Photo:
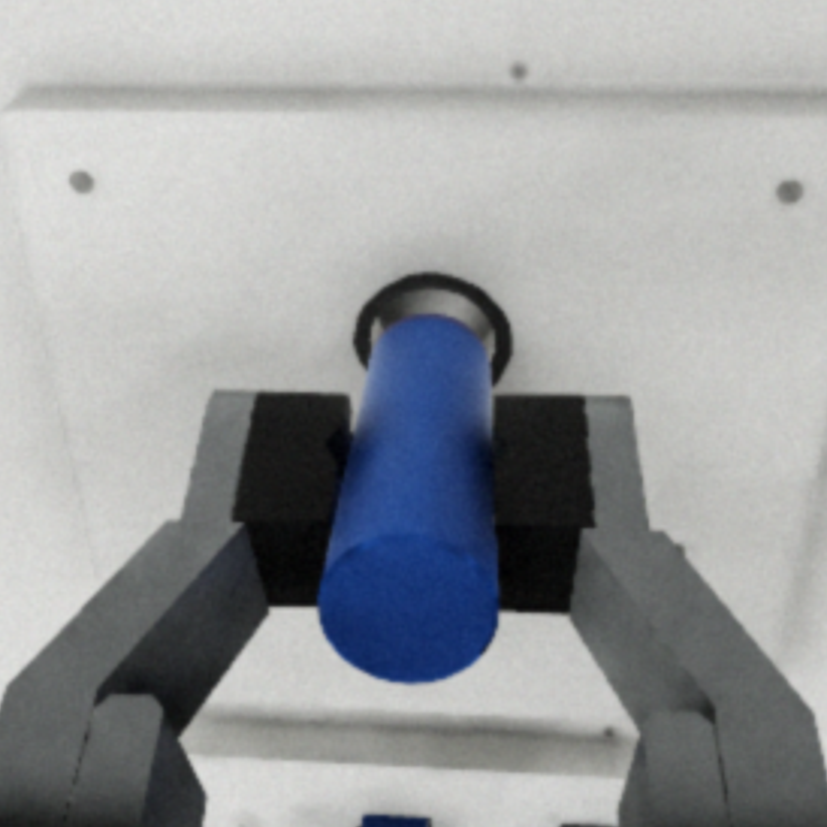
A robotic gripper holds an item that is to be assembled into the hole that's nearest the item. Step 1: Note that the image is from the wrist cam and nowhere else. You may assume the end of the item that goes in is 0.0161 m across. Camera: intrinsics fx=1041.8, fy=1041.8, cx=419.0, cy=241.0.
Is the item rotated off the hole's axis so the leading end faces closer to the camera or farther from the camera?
Farther
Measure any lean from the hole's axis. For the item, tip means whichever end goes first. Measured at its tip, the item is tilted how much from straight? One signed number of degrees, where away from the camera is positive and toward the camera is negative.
+9°
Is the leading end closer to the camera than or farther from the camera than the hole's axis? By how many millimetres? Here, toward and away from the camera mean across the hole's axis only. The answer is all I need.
Closer, 0.1 mm
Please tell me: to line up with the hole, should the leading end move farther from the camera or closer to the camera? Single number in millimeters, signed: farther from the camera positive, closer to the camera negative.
0.1
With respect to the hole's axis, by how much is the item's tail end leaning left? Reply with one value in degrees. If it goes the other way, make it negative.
0
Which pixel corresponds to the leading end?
(429, 367)
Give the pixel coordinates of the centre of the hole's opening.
(432, 342)
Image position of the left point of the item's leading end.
(369, 360)
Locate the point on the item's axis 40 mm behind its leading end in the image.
(411, 550)
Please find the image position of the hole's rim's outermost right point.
(494, 349)
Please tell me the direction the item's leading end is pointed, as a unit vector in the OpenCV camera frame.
[0.05, -0.33, 0.94]
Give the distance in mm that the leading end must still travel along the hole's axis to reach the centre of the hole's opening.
6.0 mm
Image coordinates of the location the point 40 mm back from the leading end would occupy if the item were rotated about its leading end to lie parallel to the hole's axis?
(404, 600)
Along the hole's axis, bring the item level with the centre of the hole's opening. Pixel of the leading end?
(432, 341)
